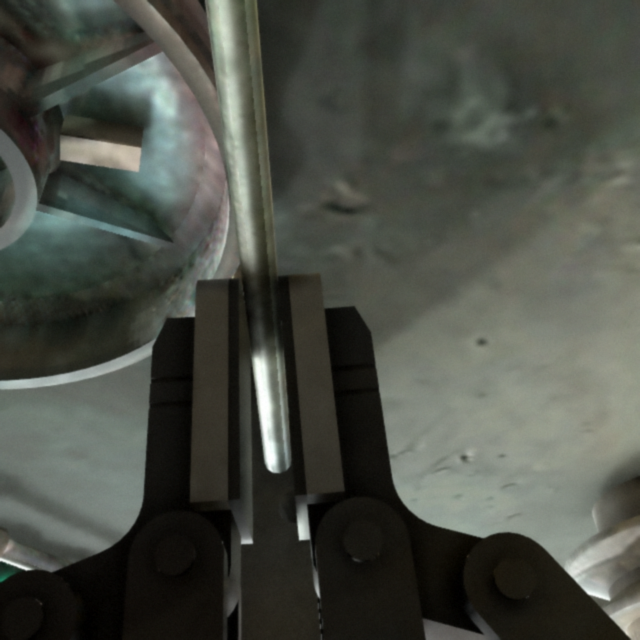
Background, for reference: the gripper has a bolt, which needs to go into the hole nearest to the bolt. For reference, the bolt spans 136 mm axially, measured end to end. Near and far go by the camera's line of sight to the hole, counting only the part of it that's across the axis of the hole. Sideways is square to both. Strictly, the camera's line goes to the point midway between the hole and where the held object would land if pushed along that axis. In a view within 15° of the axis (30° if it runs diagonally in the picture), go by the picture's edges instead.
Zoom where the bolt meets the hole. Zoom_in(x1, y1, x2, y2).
zoom_in(160, 350, 360, 550)
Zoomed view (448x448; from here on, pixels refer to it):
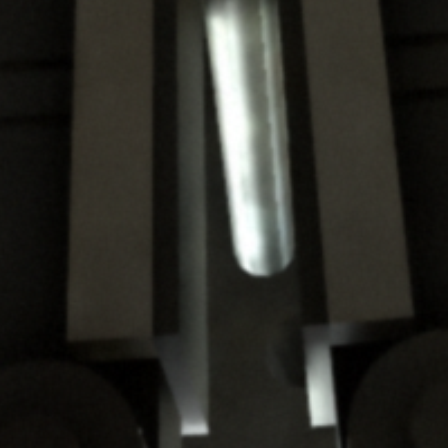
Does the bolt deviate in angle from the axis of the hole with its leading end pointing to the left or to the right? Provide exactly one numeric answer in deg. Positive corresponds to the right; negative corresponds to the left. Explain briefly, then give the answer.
Leading end at [264, 249]
30 mm back along its center line: [246, 73]
If it were straight, that would be at [191, 84]
The difference has a component of 54.8 px to the right
At about 11.94 px/mm, that's 54.8 / 11.94 = 4.6 mm
Its back end leans asin(4.6 / 30) = 9° that way, so its leading end points to the left
=> -9
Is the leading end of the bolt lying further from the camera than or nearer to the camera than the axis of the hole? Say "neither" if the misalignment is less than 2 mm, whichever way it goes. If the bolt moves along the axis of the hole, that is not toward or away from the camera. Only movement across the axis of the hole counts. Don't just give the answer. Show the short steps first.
Leading end at [264, 249], hole at [304, 349]
Gap along the axis ≈ 19.8 mm
Pushed straight in, it lands at [302, 335]
Its miss has a component of 13.0 px further from the camera
Scale that way ≈ 8.55 px/mm
Offset = 13.0 / 8.55 = 1.5 mm
=> neither
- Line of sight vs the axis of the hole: 27 degrees
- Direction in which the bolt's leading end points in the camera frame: [0.01, 0.64, 0.77]
